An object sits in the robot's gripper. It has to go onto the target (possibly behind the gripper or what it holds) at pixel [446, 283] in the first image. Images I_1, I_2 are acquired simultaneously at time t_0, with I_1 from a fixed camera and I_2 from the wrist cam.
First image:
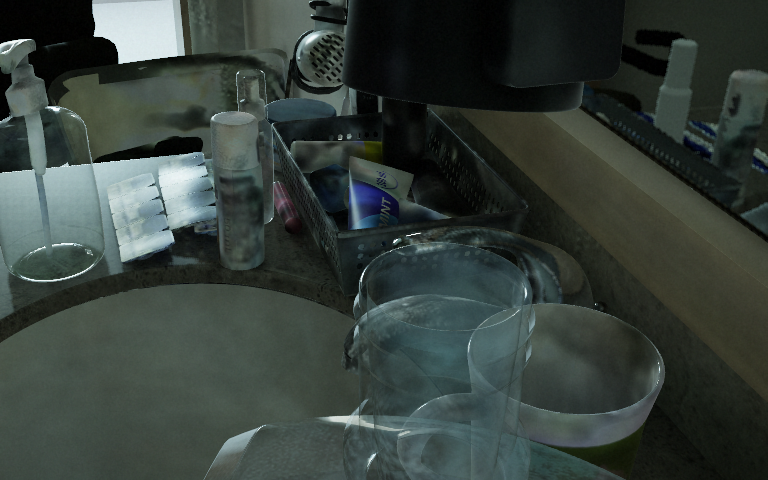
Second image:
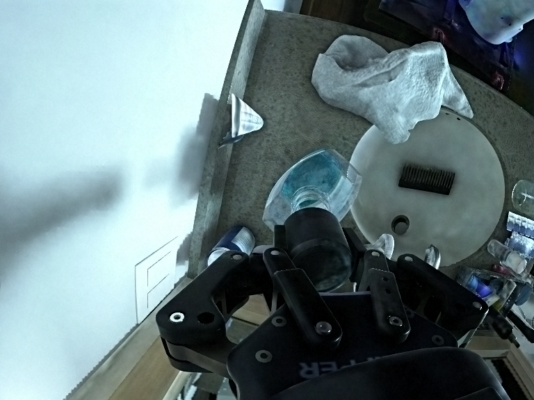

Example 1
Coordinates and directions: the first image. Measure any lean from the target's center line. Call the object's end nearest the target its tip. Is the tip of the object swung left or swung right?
It's swung left.
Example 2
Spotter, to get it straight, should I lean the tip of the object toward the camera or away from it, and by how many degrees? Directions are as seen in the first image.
Away from the camera, 12°
